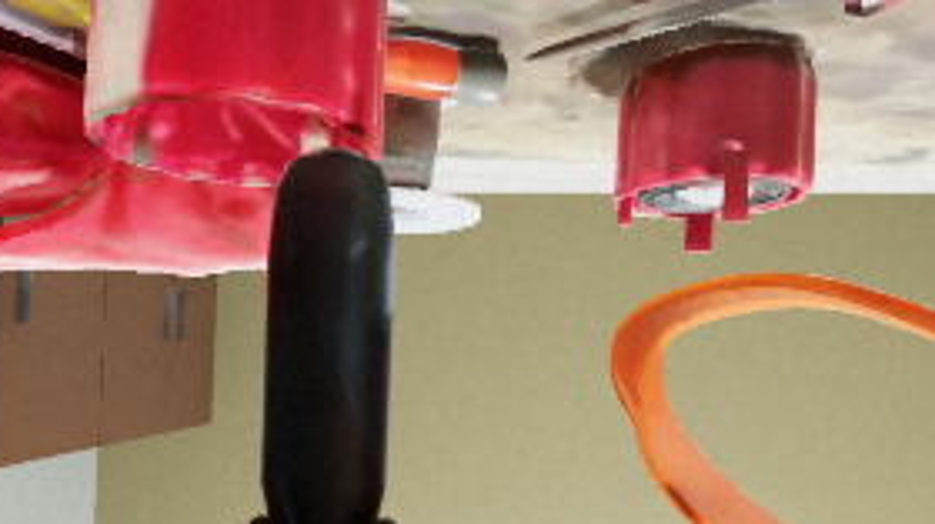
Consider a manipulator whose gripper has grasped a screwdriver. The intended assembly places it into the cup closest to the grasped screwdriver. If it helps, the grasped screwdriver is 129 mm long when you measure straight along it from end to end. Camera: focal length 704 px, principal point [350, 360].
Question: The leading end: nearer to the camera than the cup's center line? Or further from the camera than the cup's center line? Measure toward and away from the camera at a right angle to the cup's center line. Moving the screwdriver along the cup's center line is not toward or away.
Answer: nearer

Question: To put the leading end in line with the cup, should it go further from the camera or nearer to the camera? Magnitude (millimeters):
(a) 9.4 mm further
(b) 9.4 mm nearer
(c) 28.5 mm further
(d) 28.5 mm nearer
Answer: a

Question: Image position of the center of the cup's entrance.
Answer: [237, 149]

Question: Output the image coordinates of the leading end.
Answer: [334, 155]

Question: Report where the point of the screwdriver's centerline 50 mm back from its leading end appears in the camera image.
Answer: [325, 461]

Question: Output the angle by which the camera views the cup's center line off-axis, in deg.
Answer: 73°

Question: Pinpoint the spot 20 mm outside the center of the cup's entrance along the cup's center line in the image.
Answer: [232, 263]

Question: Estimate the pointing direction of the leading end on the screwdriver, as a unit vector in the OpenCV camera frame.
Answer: [0.03, -1.00, 0.02]

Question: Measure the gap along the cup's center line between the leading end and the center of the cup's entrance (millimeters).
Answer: 2.8 mm

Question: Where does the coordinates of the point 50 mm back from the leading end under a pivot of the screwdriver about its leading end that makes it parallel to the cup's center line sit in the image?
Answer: [323, 461]

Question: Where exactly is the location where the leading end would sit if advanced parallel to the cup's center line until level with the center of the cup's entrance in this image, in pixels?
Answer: [335, 138]

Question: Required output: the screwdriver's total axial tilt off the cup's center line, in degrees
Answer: 1°
